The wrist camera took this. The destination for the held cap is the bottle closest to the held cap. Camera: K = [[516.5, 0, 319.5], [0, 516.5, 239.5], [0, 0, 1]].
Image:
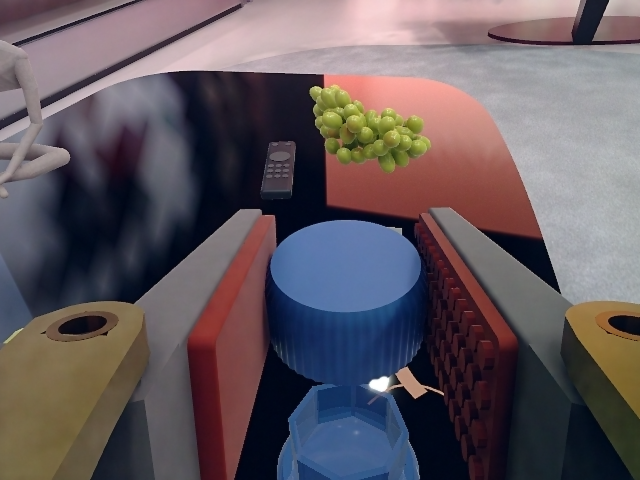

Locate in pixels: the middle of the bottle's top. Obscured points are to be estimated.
[347, 425]
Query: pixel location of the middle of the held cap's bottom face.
[345, 324]
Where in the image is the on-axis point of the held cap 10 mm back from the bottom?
[345, 286]
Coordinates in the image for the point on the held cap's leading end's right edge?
[423, 324]
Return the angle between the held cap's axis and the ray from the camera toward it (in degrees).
46
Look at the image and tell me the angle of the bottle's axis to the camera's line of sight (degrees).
34
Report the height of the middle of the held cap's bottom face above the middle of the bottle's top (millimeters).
20
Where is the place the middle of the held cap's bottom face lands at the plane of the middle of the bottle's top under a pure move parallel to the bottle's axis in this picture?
[346, 389]
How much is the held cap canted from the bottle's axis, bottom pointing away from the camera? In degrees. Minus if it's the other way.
-1
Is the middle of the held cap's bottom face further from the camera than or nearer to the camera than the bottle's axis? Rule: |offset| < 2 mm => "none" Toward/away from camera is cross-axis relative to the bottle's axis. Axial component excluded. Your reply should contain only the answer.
Further
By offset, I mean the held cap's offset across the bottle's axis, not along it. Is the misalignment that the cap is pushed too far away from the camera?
Yes
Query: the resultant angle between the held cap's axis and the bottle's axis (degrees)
1
